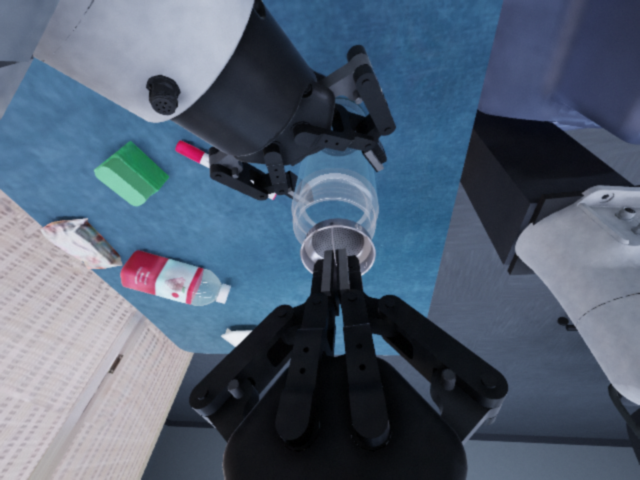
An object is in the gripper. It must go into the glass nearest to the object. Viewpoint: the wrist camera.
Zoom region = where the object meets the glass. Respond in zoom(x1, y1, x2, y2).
zoom(250, 130, 410, 290)
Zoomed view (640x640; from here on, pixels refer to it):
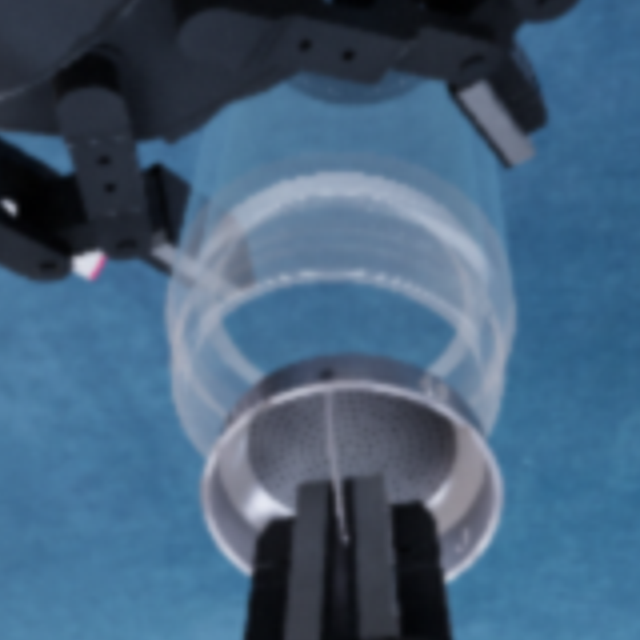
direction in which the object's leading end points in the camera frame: [0.06, -0.63, 0.78]
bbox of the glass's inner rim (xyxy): [188, 285, 484, 500]
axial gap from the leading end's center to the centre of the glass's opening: 12.4 mm
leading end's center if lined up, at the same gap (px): [332, 449]
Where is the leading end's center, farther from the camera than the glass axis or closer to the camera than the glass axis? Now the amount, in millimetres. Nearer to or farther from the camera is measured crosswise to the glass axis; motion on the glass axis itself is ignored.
0.0 mm
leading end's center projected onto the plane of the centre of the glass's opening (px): [352, 402]
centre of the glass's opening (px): [335, 402]
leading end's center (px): [351, 449]
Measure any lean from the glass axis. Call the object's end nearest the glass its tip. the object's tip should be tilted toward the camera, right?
yes
